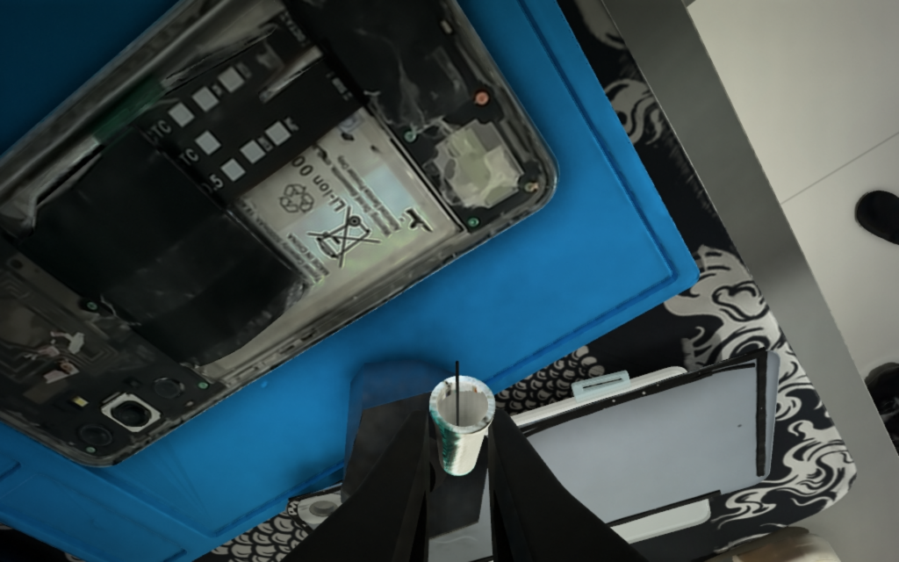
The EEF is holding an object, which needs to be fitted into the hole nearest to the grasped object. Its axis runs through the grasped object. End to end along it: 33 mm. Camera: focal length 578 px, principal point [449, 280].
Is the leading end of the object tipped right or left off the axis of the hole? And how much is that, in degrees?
8° right

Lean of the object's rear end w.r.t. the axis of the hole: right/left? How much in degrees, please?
8° left

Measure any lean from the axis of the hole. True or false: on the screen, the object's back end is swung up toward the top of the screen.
True
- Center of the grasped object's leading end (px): [457, 459]
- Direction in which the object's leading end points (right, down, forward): [-0.02, 0.69, 0.72]

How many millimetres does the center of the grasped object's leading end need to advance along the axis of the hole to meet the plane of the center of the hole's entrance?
Can't tell exactly when looking along the axis: roughly 0 to 13 mm. A look from the side would help.
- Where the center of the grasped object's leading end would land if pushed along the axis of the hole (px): [452, 465]
